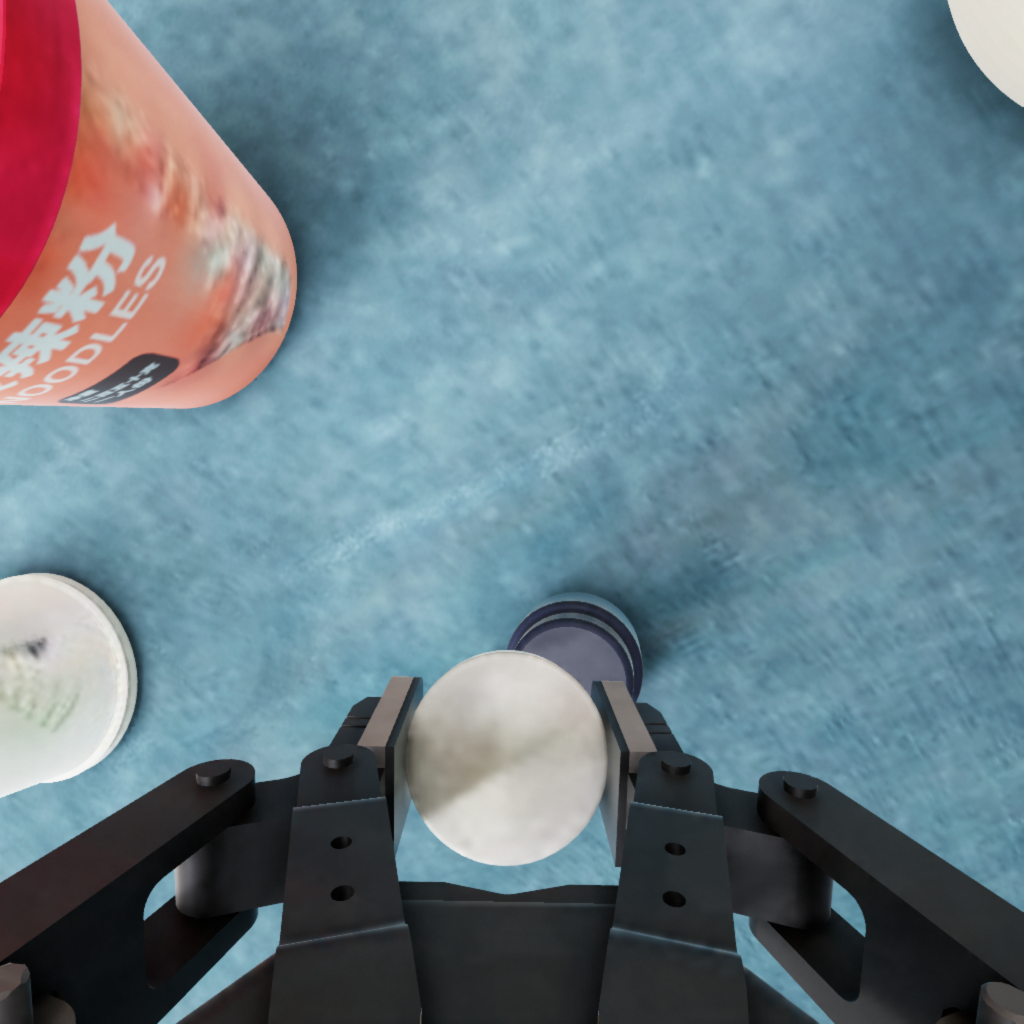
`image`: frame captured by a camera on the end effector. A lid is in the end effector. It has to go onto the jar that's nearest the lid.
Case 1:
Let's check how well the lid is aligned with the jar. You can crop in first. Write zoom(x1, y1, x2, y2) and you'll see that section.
zoom(390, 560, 730, 900)
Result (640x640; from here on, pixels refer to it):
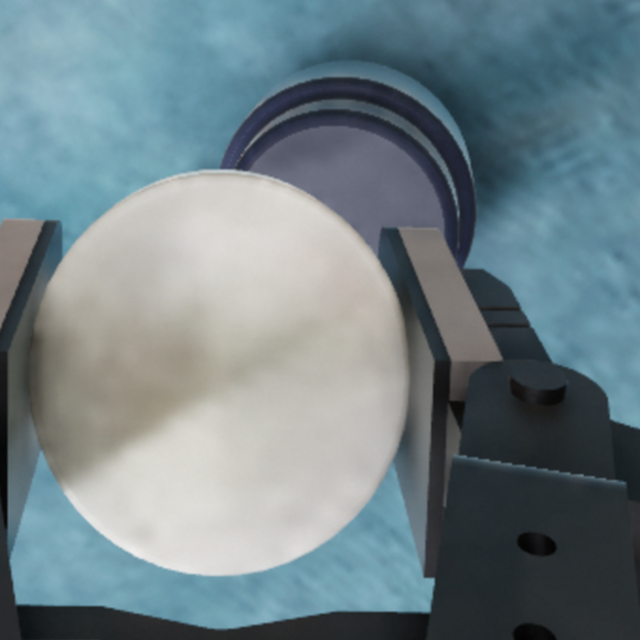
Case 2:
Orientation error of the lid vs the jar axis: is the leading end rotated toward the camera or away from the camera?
Away
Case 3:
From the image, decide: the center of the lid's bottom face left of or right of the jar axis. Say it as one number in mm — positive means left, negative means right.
9.0
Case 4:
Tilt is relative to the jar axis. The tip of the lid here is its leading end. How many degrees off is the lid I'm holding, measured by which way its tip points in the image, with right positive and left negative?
-5°
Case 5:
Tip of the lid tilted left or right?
Left
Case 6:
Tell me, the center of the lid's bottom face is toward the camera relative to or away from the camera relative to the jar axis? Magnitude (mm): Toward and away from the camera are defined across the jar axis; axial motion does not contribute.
5.8 mm away
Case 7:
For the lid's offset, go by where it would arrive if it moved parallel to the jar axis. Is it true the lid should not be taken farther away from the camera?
Yes
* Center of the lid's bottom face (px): (219, 349)
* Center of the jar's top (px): (337, 231)
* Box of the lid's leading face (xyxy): [42, 169, 394, 538]
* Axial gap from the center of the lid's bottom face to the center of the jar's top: 38.8 mm
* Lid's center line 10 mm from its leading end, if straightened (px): (203, 385)
